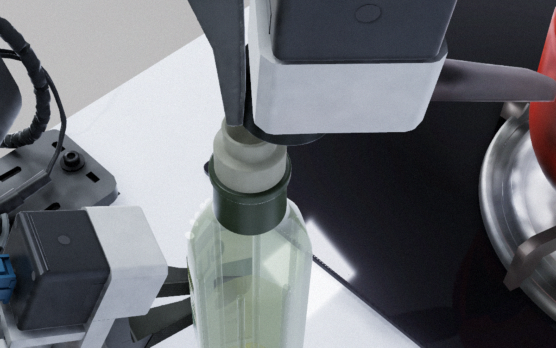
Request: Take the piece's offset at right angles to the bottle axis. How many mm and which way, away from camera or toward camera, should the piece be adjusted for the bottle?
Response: 2.2 mm away from the camera.
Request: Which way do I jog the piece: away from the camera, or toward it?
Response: away
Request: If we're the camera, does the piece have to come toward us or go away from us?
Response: away from us
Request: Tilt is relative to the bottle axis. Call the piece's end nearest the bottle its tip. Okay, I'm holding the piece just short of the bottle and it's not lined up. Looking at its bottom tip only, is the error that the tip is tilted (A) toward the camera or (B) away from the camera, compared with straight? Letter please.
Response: A
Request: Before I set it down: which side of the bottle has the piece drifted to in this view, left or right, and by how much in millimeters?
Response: Right, 11.6 millimeters
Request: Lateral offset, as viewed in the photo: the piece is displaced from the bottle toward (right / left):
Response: Right
